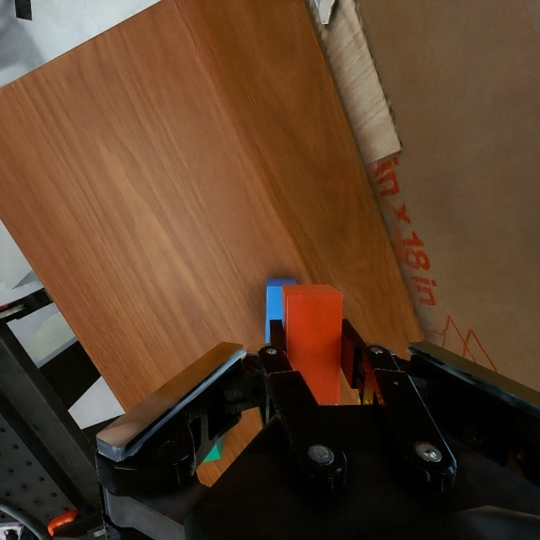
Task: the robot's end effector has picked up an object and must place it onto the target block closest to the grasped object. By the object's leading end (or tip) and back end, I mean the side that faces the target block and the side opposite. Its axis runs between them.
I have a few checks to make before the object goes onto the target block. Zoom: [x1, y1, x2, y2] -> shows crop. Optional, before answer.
[190, 180, 410, 400]
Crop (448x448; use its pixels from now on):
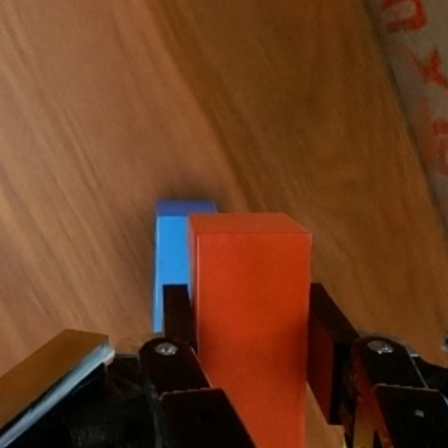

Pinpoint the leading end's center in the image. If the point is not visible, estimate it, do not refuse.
(234, 309)

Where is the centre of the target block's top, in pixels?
(185, 279)

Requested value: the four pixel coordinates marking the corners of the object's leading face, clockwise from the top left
(187, 212), (285, 212), (280, 402), (186, 403)

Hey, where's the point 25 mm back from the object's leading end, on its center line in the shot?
(248, 342)

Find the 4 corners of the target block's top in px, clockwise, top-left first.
(155, 214), (220, 216), (214, 340), (152, 338)

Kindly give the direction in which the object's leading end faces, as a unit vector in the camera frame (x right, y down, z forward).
[-0.01, -0.12, 0.99]

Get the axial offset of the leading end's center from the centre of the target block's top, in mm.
86.1 mm

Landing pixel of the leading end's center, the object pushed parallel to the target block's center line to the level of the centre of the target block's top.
(210, 226)

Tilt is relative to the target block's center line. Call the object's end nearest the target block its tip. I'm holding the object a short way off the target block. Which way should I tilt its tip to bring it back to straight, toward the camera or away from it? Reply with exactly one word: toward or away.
toward

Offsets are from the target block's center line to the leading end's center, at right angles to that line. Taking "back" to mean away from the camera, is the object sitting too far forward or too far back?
too far forward

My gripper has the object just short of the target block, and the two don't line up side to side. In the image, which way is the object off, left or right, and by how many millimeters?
Right, 15.5 mm

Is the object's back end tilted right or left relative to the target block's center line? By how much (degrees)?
Right, 1.6°

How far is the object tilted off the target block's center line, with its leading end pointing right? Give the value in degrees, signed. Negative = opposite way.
-1.6
